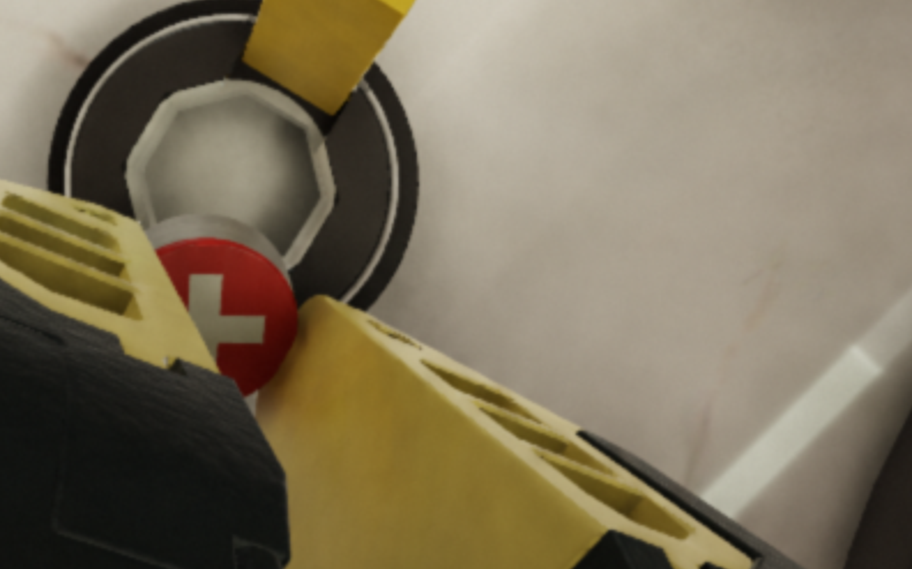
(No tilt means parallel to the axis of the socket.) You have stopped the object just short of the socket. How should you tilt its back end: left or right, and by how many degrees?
Left, 5.3°
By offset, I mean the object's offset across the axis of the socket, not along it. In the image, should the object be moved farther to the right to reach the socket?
Yes
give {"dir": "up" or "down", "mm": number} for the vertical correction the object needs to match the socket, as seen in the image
{"dir": "up", "mm": 12.0}
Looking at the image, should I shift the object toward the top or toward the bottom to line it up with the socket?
Shift it toward the top of the image.
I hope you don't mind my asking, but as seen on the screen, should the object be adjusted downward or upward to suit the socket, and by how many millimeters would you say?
Upward, 12.0 mm
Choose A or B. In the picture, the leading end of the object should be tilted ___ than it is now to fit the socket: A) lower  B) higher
A
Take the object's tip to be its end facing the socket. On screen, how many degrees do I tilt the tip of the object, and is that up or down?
22.8°, down
